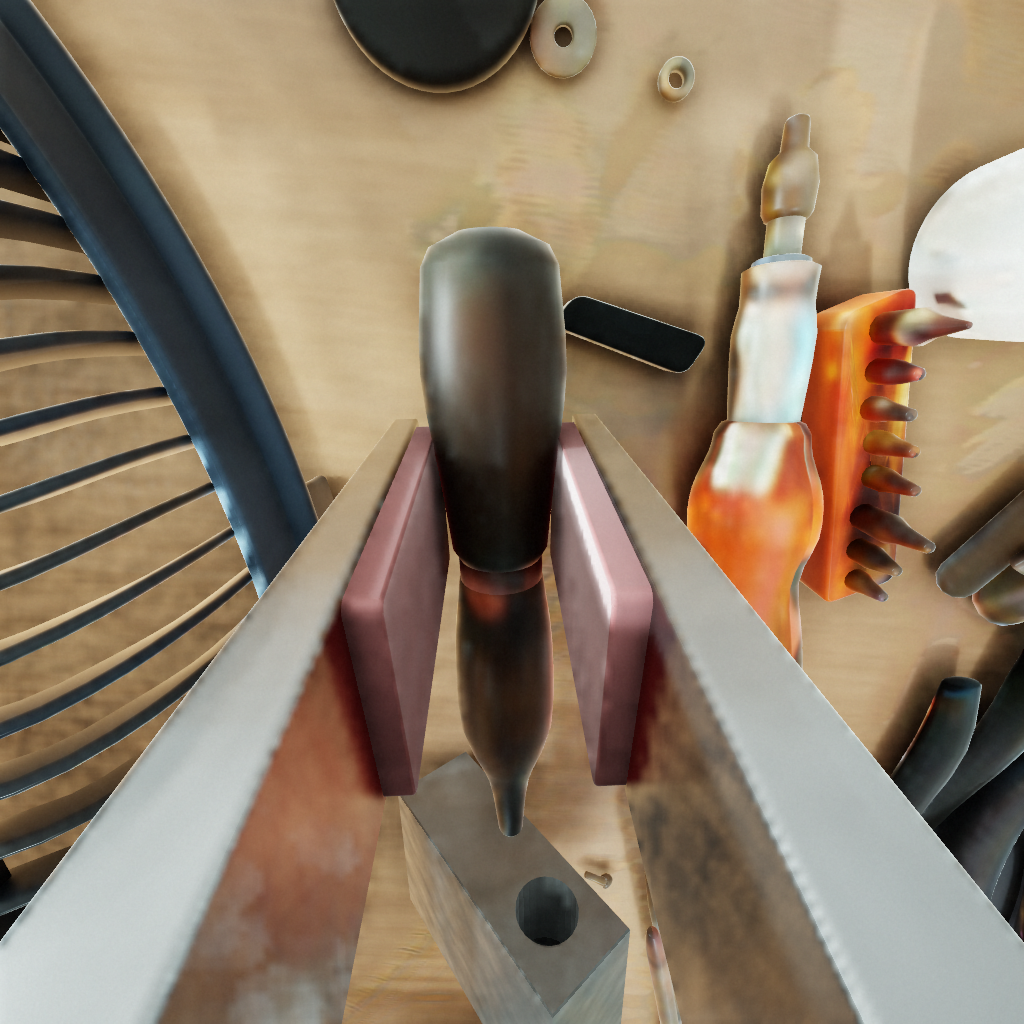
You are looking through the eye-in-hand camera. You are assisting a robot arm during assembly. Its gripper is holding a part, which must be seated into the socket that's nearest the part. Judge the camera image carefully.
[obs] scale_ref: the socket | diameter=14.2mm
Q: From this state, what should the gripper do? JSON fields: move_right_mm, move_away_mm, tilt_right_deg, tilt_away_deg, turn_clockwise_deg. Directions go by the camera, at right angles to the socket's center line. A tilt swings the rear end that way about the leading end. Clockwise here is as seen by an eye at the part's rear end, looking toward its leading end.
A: {"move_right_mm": 7.6, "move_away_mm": 3.3, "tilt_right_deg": 1, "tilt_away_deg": 2, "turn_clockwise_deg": 0}
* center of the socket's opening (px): (546, 909)
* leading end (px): (510, 828)
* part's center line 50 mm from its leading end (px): (503, 613)
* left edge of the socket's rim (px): (515, 908)
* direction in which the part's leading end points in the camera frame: [0.02, 0.93, 0.36]
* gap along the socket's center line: 2.87 cm
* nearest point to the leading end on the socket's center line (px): (548, 814)
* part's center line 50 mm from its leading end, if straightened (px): (506, 608)
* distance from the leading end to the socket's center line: 0.83 cm
